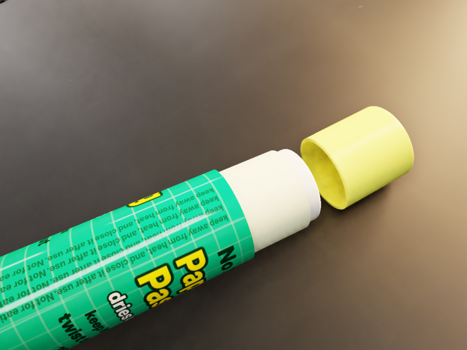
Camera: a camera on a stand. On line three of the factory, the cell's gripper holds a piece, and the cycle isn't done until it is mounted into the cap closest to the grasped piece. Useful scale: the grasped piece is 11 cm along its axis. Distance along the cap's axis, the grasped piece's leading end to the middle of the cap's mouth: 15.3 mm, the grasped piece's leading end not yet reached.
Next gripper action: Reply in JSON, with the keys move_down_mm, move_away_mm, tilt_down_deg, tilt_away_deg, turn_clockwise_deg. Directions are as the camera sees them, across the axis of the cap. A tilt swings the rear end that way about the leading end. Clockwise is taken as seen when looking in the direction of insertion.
{"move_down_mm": 0.9, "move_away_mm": 17.4, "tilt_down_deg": 4, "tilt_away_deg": 6, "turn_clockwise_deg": 0}

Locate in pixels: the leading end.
(299, 183)

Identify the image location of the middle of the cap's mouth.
(322, 174)

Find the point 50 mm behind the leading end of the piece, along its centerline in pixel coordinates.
(153, 249)

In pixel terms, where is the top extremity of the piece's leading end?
(282, 149)

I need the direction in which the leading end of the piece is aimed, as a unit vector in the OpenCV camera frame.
[0.89, -0.37, 0.25]

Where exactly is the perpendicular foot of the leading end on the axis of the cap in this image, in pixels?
(287, 192)

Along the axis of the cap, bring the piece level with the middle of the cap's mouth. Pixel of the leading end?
(338, 162)

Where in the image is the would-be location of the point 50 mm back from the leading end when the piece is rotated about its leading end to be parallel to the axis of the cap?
(159, 258)
